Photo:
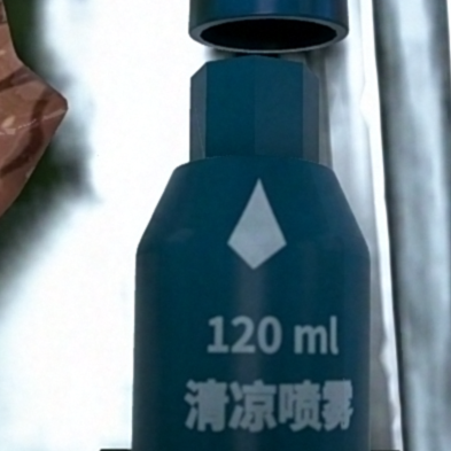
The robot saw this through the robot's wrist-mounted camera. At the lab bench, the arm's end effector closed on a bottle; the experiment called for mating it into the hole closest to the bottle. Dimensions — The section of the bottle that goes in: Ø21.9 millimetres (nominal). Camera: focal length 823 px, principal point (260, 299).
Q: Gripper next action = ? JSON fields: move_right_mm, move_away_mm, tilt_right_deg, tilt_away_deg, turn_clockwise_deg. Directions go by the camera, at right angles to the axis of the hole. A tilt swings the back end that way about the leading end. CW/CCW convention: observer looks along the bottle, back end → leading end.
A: {"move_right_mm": 2.6, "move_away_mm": -0.3, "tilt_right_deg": 1, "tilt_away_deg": 9, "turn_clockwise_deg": 0}
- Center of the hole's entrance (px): (268, 35)
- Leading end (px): (254, 78)
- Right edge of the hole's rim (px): (337, 35)
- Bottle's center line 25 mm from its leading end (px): (253, 213)
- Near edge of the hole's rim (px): (269, 18)
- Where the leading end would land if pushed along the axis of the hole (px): (254, 36)
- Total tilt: 9°
